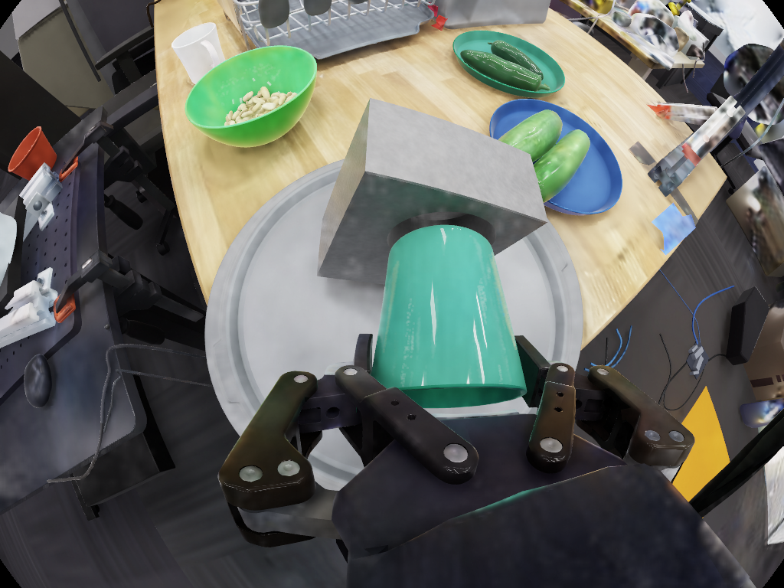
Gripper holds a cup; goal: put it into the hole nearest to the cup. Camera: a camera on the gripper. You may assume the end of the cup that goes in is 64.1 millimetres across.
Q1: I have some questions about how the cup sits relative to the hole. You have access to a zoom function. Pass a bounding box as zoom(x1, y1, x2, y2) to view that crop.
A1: zoom(260, 140, 550, 430)
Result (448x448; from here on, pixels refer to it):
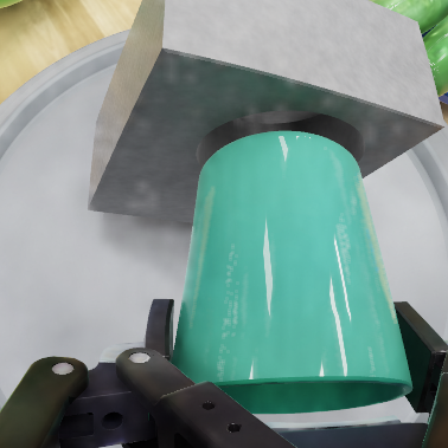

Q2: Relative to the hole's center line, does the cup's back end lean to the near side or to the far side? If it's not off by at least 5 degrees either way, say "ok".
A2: Near side

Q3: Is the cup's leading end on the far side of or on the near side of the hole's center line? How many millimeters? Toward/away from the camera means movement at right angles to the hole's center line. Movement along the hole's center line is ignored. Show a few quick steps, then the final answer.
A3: Leading end at [280, 172], hole at [281, 155]
Gap along the axis ≈ 11.0 mm
Pushed straight in, it lands at [279, 146]
Its miss has a component of 8.9 px to the near side
Scale that way ≈ 1.19 px/mm
Offset = 8.9 / 1.19 = 7.5 mm
Answer: Near side, 7.5 mm

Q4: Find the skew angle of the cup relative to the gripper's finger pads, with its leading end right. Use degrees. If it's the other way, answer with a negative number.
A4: +1

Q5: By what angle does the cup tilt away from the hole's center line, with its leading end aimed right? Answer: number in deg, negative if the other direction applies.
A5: 0

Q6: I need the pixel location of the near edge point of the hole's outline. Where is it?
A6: [278, 110]

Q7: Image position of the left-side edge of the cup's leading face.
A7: [206, 177]

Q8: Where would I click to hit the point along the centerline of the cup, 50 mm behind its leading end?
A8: [286, 304]

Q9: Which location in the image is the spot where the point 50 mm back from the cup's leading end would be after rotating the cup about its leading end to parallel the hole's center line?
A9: [287, 308]

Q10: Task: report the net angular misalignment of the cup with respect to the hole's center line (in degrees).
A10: 8 degrees
